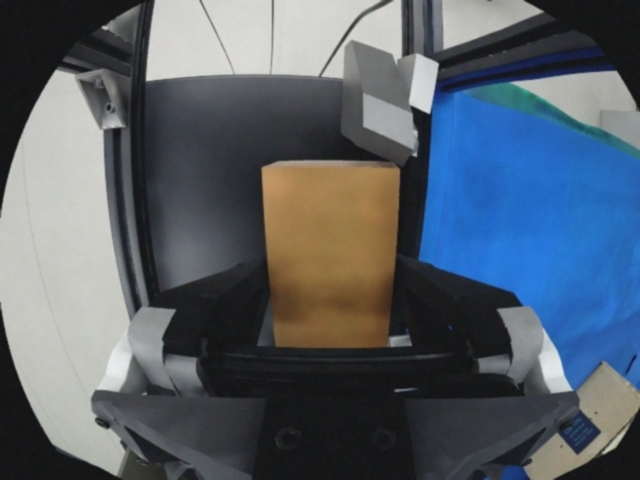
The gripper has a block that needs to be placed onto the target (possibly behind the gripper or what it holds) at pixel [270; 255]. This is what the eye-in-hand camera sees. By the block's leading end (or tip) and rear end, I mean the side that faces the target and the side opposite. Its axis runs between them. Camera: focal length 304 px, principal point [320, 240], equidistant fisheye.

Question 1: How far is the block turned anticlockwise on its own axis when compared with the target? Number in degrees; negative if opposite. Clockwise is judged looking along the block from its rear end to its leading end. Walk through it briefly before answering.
Across its leading end, its midline runs from [281, 252] to [388, 253]
Matched to the target, that would run from [281, 250] to [388, 255]
So it's rolled about 3° anticlockwise
Answer: +3

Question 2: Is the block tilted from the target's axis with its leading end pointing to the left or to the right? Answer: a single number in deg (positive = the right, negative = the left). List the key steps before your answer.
Leading end at [335, 253]
20 mm back along its center line: [335, 267]
If it were straight, that would be at [341, 266]
The difference has a component of 5.9 px to the left
At about 1.95 px/mm, that's 5.9 / 1.95 = 3.0 mm
Its rear end leans asin(3.0 / 20) = 9° that way, so its leading end points to the right
Answer: +9

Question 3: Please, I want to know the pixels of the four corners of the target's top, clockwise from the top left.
[146, 80], [403, 83], [371, 378], [181, 381]

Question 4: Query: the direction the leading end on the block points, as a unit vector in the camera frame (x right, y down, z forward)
[0.03, -0.32, 0.95]

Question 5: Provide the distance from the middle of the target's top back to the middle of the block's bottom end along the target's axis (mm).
23.1 mm

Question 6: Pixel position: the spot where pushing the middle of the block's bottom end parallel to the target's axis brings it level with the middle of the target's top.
[329, 240]
